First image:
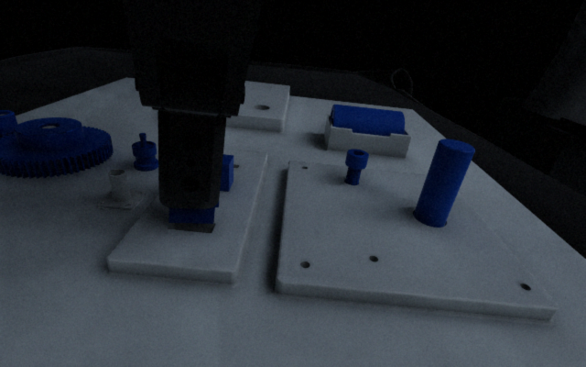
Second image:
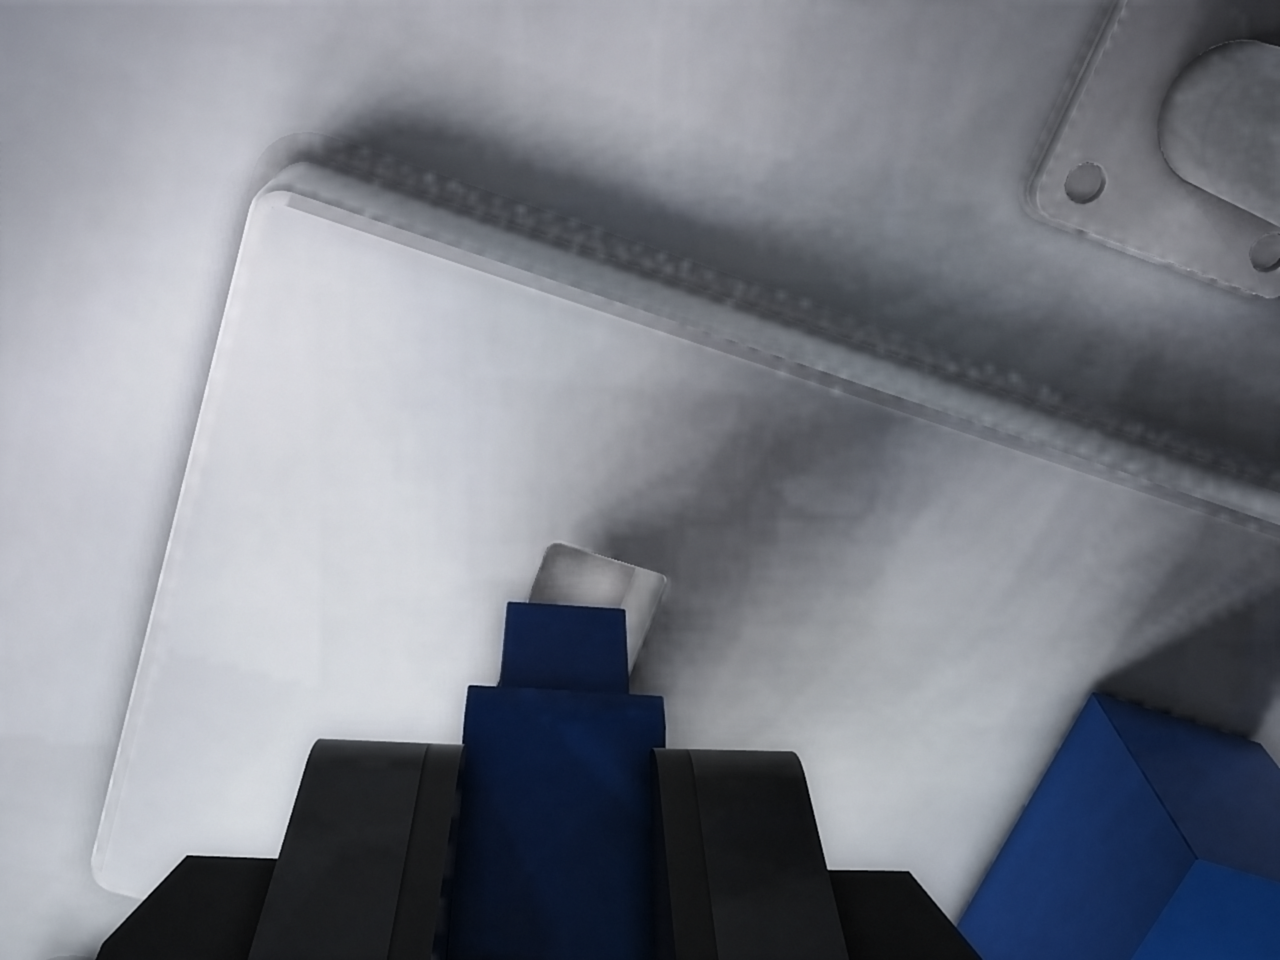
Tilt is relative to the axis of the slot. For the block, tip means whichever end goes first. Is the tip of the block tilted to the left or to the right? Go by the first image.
The tip is tilted to the left.
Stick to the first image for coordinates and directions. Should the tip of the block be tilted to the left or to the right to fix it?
The tip should be tilted to the right.
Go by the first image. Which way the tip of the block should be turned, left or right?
It should be turned to the right.
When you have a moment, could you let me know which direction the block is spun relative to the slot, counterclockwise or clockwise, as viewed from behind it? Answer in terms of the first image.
Counterclockwise
